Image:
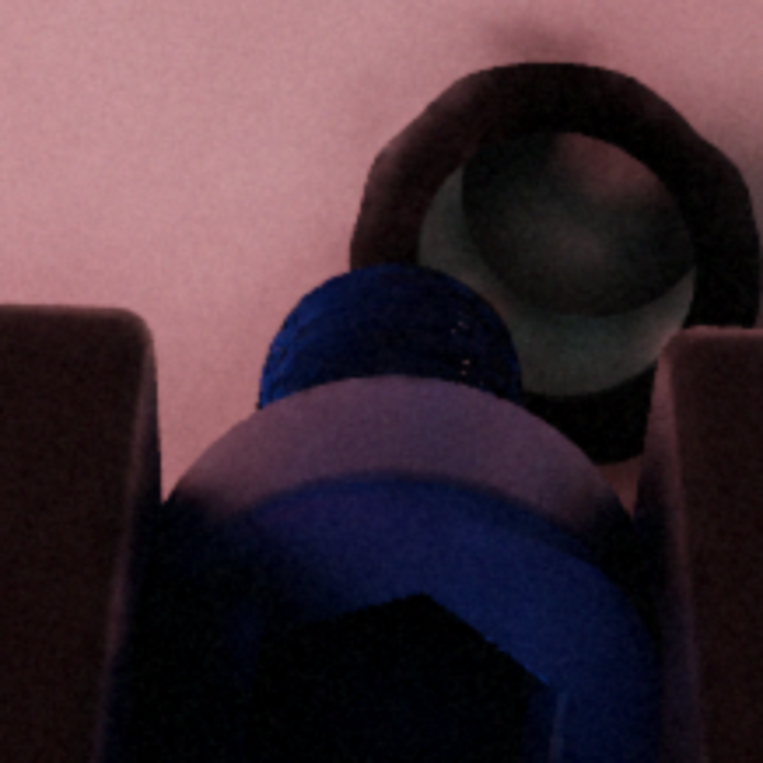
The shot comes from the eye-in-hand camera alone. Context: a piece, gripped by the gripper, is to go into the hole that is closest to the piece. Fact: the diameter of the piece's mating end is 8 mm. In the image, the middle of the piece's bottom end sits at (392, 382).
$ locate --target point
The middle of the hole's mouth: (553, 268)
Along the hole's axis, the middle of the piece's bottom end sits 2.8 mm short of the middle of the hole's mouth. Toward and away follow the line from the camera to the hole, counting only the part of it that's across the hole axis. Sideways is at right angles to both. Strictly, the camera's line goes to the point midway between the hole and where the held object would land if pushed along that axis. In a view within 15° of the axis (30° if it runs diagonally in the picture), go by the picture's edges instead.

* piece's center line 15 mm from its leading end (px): (392, 548)
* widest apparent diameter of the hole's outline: 281 px
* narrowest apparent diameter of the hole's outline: 266 px
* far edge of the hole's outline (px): (491, 386)
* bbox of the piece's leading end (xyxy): [263, 257, 521, 505]
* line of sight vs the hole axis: 16°
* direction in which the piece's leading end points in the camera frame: [0.05, -0.24, 0.97]
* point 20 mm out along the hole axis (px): (461, 473)
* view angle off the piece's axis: 17°
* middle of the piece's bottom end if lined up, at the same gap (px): (543, 292)
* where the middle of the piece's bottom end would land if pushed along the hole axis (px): (407, 357)
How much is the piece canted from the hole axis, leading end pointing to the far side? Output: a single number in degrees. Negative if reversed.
5
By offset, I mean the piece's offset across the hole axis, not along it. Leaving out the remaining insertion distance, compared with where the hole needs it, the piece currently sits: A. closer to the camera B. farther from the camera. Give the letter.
B
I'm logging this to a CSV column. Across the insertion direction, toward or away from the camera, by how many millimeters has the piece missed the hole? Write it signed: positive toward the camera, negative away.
-4.9
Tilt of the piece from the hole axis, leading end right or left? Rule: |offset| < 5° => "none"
left
